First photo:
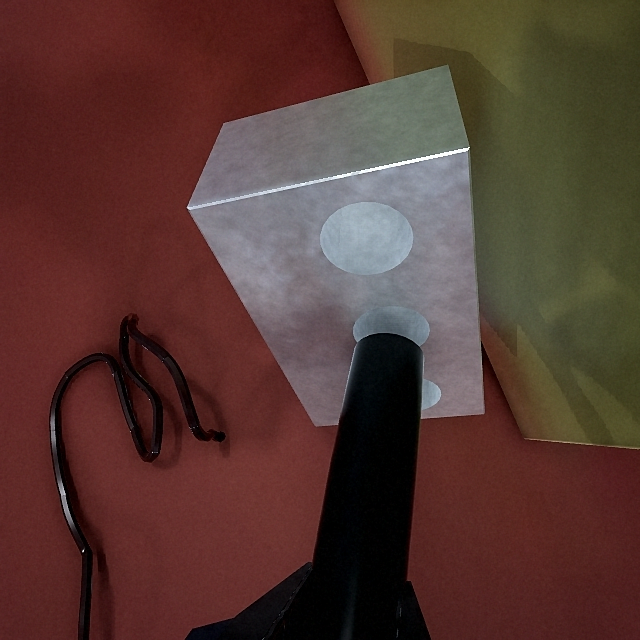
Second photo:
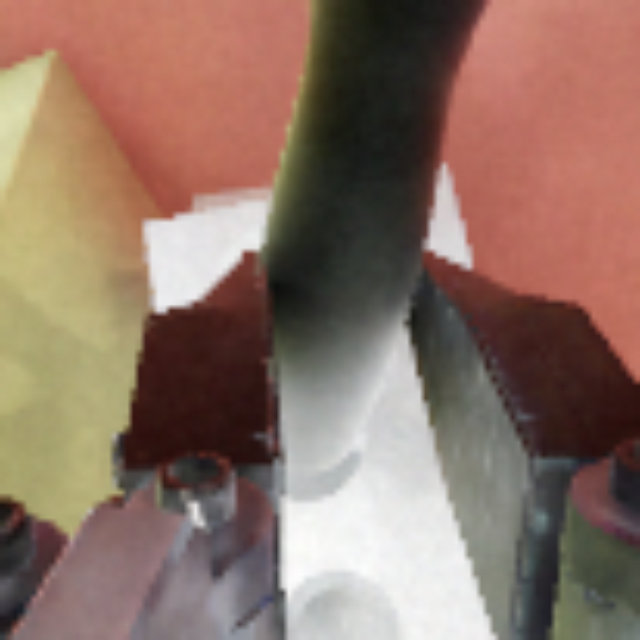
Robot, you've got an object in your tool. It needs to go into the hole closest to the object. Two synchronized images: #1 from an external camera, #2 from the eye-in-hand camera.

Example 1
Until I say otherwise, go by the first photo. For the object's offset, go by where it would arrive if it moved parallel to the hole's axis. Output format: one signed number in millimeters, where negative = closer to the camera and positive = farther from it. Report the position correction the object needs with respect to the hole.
-3.0
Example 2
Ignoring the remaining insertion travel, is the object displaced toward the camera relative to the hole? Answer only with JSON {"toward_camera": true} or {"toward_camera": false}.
{"toward_camera": false}
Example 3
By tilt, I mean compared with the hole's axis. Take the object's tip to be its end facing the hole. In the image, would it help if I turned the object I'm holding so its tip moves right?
No
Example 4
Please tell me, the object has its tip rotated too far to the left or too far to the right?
Too far to the right.
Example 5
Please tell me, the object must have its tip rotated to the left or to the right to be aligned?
To the left.
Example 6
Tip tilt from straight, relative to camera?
2° toward the camera.
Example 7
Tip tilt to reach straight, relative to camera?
2° away from the camera.
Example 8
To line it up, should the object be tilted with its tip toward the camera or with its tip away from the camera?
Tilt it 2° with its tip away from the camera.
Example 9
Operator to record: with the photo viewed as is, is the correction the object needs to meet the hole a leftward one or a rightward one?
Rightward
